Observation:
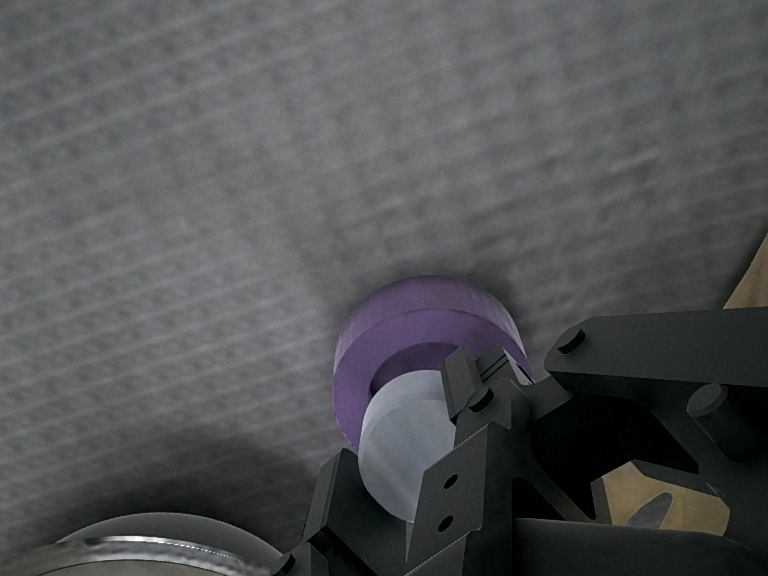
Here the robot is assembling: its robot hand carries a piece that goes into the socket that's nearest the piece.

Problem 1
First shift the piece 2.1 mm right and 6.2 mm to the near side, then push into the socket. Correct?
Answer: No. That move goes the wrong way. Swing the piece's back end 14 deg to the far side, pivoting on its leading end. Shift the piece 2.1 mm right and 6.2 mm to the far side. Then guide it straight in.
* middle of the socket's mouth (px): (432, 398)
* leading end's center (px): (427, 432)
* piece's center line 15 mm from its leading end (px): (429, 459)
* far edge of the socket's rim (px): (437, 450)
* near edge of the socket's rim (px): (427, 342)
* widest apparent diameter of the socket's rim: 130 px
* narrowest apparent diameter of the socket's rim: 108 px
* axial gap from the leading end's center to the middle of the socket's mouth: 23.2 mm
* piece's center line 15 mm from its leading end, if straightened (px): (431, 473)
